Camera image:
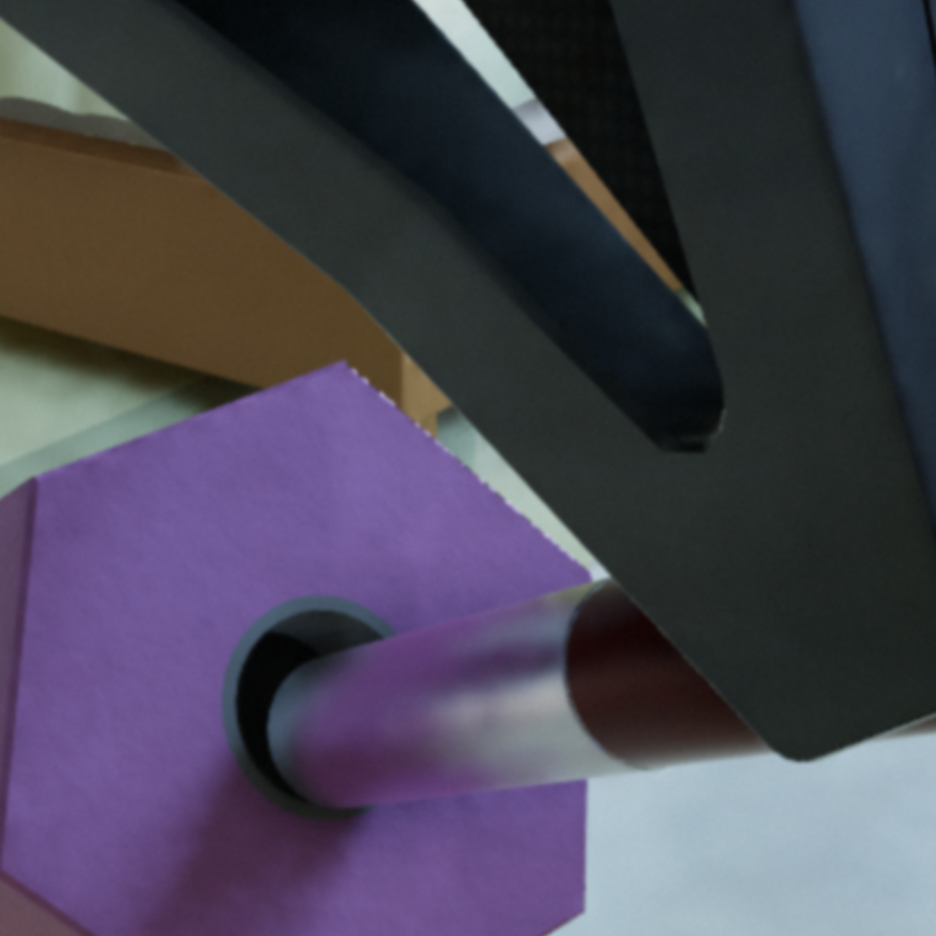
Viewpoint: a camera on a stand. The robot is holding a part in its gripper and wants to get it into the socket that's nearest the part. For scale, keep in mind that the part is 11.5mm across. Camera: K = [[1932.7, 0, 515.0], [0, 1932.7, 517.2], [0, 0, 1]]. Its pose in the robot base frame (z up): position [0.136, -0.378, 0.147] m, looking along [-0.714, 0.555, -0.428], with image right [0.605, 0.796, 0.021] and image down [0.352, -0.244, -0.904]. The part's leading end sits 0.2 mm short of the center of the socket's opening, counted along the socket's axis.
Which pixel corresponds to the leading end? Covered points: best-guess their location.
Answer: (334, 732)

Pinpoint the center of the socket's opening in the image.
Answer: (326, 706)

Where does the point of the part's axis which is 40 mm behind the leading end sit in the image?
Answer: (633, 672)

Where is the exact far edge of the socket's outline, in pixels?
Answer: (410, 685)

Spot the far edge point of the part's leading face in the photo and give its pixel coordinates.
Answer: (399, 715)

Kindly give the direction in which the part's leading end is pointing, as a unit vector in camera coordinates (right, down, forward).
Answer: [-0.52, 0.18, 0.84]

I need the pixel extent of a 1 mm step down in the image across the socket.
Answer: 13.2

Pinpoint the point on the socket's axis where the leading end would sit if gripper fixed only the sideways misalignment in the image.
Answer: (328, 706)

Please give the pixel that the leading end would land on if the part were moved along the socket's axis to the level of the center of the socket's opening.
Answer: (332, 732)

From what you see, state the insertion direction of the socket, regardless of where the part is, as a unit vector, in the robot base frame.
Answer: [-0.84, 0.00, -0.55]

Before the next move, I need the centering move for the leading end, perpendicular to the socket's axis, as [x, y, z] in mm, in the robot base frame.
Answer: [-1.1, 0.2, 1.7]

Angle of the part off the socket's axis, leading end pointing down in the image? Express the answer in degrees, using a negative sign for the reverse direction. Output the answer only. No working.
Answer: -1

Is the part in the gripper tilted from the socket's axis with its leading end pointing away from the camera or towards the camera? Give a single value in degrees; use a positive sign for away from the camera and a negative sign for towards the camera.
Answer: 0

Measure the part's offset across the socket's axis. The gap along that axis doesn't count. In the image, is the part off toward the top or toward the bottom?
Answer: Bottom

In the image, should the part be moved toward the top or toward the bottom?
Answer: Top

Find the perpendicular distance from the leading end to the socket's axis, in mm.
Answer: 2 mm
